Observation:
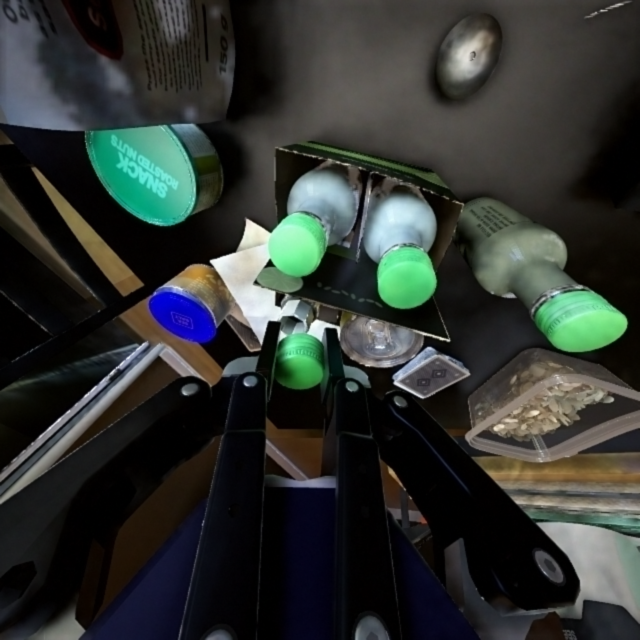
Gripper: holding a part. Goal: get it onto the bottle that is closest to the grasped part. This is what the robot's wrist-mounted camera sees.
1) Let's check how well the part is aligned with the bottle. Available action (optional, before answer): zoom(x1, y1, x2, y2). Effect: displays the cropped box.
zoom(260, 280, 380, 400)
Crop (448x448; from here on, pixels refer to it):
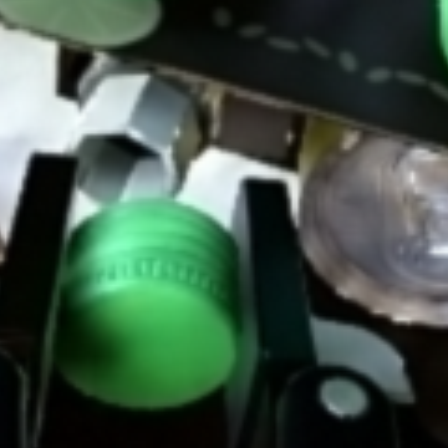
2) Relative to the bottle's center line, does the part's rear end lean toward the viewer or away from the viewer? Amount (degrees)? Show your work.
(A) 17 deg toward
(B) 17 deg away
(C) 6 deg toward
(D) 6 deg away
Leading end at [151, 259]
10 mm back along its center line: [149, 311]
If it were straight, that would be at [132, 312]
The difference has a component of 5.2 px toward the viewer
At about 4.61 px/mm, that's 5.2 / 4.61 = 1.1 mm
Its rear end leans asin(1.1 / 10) = 6° that way, so its leading end points away from the viewer
Answer: C
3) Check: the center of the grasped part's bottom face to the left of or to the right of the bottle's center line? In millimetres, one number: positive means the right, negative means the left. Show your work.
Leading end at [151, 259], bottle at [119, 173]
Gap along the axis ≈ 16.7 mm
Pushed straight on, it lands at [179, 183]
Its miss has a component of 58.8 px to the right
Scale that way ≈ 6.29 px/mm
Offset = 58.8 / 6.29 = 9.3 mm
Answer: 9.3
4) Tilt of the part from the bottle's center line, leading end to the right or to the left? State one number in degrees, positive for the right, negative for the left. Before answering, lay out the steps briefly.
Leading end at [151, 259]
10 mm back along its center line: [149, 311]
If it were straight, that would be at [132, 312]
The difference has a component of 14.9 px to the right
At about 7.4 px/mm, that's 14.9 / 7.4 = 2.0 mm
Its rear end leans asin(2.0 / 10) = 12° that way, so its leading end points to the left
Answer: -12
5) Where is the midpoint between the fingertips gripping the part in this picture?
[153, 223]
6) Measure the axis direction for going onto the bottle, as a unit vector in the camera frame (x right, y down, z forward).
[0.20, -0.62, 0.76]
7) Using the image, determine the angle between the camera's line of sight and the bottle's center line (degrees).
45 deg
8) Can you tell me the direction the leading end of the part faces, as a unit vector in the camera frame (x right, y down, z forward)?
[-0.03, -0.60, 0.80]
